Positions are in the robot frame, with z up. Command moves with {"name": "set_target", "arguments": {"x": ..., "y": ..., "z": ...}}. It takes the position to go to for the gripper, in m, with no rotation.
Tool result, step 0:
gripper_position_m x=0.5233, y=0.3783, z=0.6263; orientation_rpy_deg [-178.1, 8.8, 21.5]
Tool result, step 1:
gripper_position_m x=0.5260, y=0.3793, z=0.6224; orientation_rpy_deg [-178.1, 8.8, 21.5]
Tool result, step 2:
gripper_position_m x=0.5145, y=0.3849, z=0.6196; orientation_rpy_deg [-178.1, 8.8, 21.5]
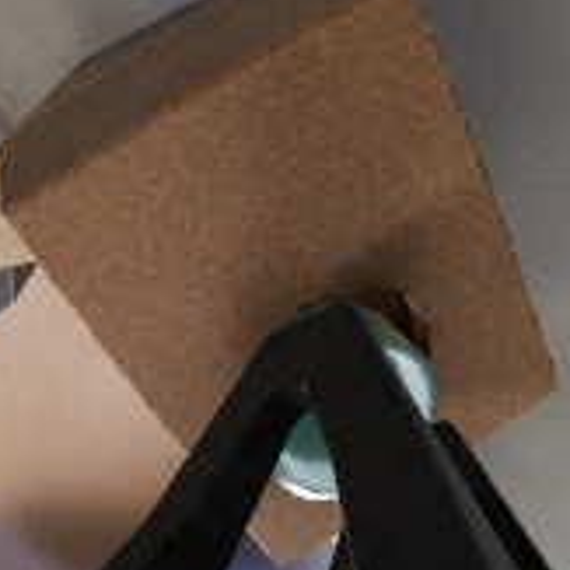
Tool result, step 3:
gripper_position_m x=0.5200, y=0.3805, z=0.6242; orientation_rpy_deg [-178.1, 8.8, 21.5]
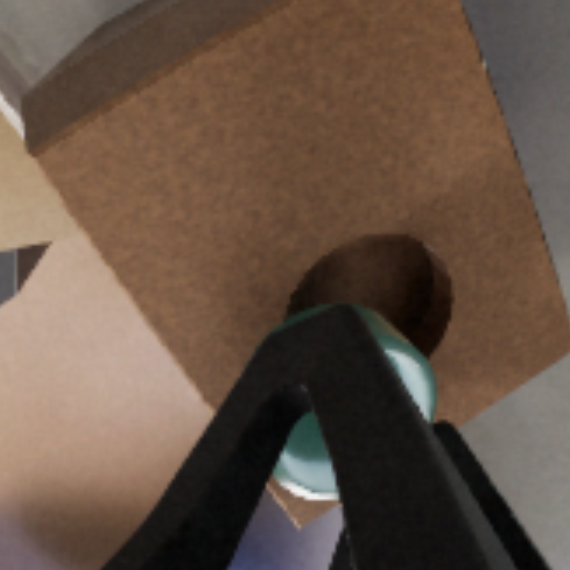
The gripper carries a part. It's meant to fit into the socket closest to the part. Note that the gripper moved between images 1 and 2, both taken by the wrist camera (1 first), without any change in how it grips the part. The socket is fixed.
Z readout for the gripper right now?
0.6242 m

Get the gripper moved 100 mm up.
{"name": "set_target", "arguments": {"x": 0.5200, "y": 0.3805, "z": 0.7242}}

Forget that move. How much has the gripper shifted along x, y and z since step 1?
x=-0.0060, y=0.0012, z=0.0018
